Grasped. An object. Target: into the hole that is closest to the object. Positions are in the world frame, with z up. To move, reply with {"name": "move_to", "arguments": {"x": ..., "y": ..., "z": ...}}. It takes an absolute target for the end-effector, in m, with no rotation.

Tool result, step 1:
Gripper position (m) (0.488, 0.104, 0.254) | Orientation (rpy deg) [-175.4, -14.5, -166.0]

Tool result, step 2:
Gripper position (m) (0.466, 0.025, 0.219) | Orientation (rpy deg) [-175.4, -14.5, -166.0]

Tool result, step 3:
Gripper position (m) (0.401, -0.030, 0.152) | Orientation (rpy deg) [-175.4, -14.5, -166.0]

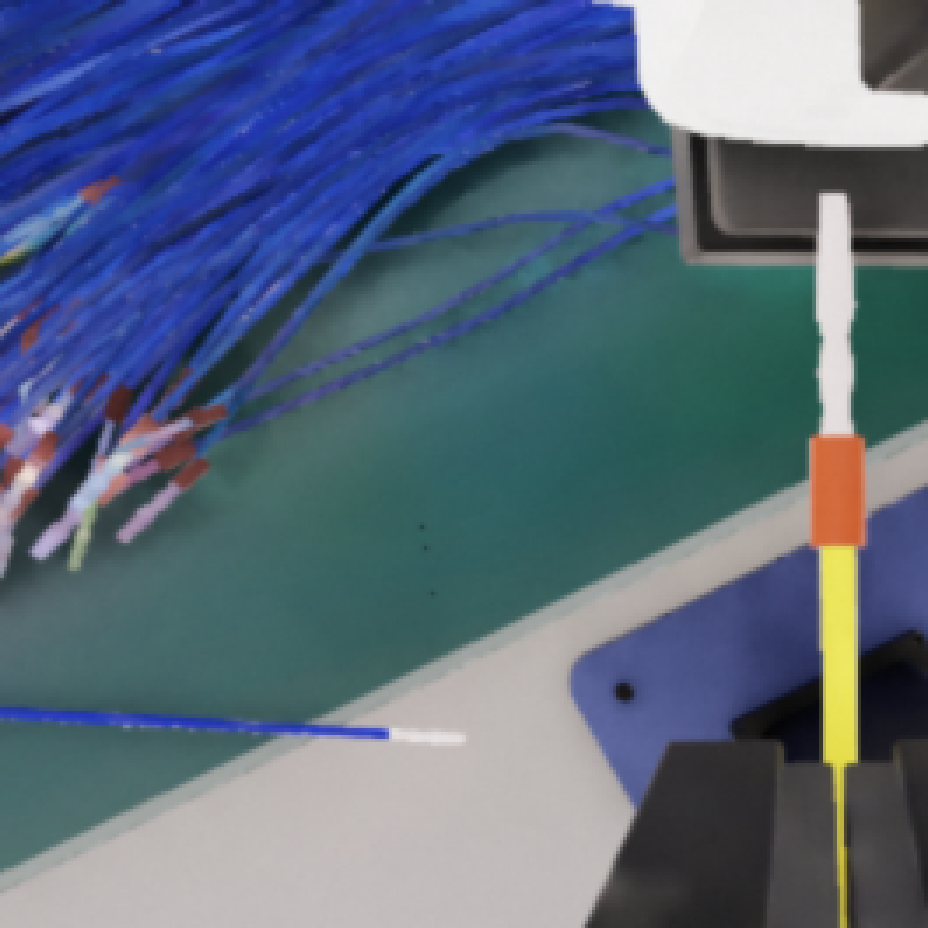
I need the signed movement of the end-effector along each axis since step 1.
(-0.087, -0.134, -0.102)
